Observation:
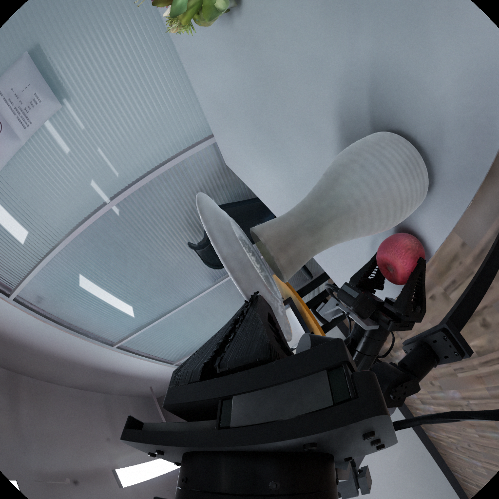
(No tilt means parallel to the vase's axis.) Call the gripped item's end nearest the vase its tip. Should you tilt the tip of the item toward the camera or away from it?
away
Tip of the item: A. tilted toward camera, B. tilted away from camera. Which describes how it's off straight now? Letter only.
A
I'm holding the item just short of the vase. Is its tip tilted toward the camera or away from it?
Toward the camera.
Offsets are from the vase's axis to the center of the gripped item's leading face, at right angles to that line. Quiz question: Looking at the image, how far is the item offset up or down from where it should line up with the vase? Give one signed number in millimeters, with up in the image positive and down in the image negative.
+2.6 mm
